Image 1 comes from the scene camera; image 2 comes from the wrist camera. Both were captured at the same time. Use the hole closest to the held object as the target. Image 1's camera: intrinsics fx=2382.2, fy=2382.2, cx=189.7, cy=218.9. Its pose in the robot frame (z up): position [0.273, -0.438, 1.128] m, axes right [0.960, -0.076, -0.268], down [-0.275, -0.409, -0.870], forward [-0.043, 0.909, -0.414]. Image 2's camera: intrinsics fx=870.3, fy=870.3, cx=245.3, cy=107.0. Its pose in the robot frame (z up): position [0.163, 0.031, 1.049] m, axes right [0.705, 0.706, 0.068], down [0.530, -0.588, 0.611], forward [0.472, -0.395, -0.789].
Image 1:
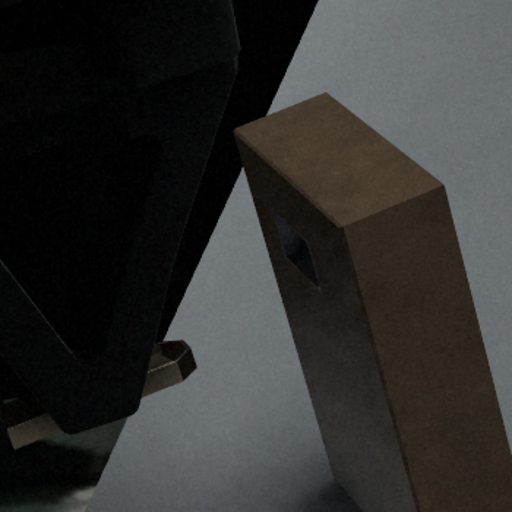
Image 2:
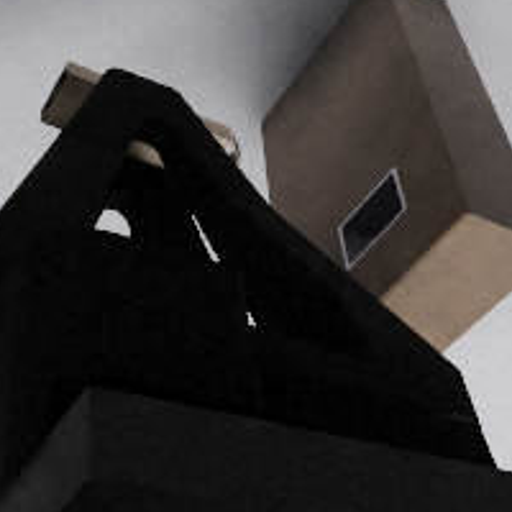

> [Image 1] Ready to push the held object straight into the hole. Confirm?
No. Twist the held object 6 degrees clockwise, as seen from its tail end. Move the held object 10.4 mm toward the top of the picture. Then push it straight in.
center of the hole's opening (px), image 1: x=296, y=249
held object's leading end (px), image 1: x=190, y=353
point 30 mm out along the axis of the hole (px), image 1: x=152, y=309
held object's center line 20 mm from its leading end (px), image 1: x=91, y=393
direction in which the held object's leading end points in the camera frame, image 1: [0.92, -0.36, 0.18]
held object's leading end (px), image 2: x=234, y=163
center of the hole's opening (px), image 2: x=370, y=219
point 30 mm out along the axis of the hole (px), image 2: x=237, y=166
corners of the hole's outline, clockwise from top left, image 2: x=392, y=171, x=403, y=209, x=348, y=266, x=341, y=228
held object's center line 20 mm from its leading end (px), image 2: x=141, y=126
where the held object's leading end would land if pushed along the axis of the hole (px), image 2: x=346, y=207
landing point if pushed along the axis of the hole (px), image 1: x=318, y=299
